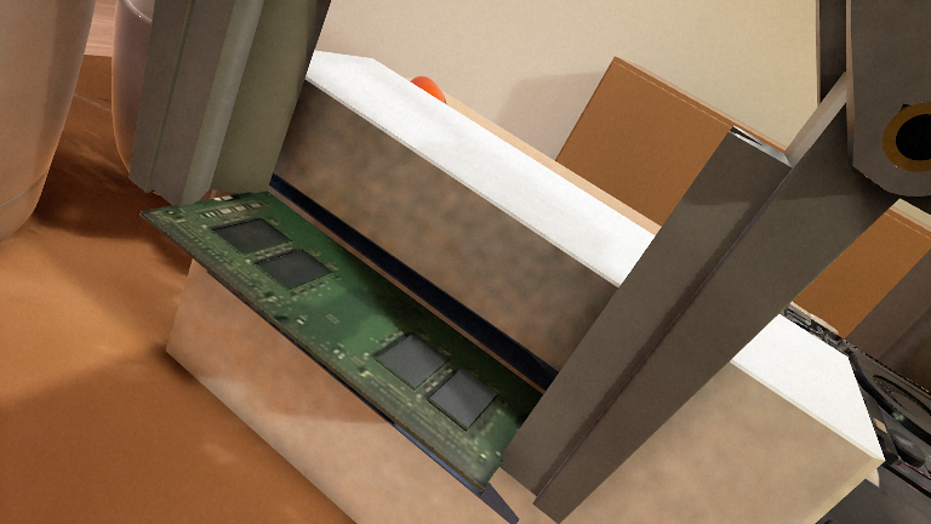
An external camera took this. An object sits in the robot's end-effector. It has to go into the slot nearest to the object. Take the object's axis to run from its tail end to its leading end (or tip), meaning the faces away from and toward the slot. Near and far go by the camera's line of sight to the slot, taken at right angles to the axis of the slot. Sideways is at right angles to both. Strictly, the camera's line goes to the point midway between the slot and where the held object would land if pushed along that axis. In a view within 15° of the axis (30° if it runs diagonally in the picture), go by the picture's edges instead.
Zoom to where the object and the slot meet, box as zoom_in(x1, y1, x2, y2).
zoom_in(140, 4, 660, 524)
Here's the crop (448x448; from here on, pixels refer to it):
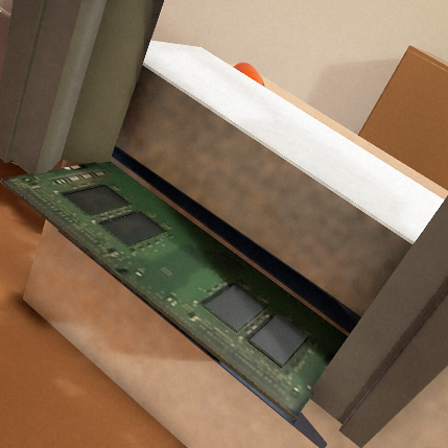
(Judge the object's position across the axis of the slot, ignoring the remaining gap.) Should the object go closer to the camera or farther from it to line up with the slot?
Closer
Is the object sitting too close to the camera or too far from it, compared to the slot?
Too far
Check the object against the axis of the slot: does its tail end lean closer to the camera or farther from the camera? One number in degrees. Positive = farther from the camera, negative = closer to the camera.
0
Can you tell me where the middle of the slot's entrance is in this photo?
(227, 230)
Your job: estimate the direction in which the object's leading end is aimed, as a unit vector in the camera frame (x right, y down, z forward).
[0.43, -0.23, 0.87]
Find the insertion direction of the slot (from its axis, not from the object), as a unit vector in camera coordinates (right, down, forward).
[0.44, -0.23, 0.87]
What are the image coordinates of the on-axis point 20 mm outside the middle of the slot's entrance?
(172, 255)
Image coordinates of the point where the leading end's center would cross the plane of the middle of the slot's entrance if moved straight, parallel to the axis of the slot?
(226, 240)
